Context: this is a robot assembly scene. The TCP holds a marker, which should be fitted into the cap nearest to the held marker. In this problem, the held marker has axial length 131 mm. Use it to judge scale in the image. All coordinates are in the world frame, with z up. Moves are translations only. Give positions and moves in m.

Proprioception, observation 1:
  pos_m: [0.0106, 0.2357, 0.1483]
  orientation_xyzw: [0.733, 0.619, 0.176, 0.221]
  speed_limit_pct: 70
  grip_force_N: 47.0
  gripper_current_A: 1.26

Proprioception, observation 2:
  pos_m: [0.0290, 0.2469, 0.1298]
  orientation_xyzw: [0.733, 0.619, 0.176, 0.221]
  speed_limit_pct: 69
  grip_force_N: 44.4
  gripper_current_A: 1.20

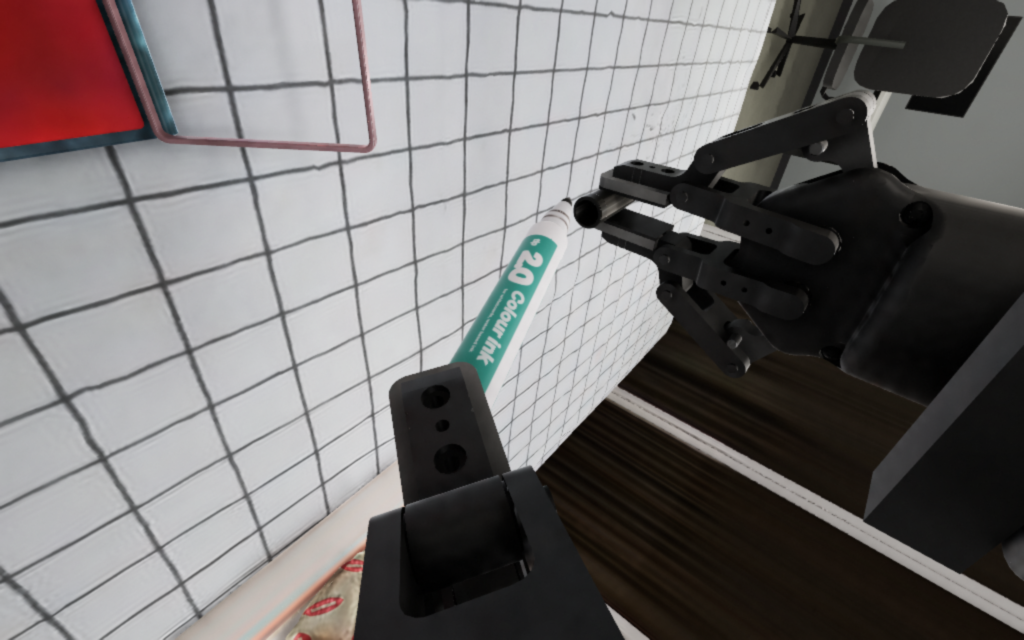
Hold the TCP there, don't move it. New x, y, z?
[0.0290, 0.2469, 0.1298]
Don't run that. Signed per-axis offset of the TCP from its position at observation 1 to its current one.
[0.0184, 0.0112, -0.0185]
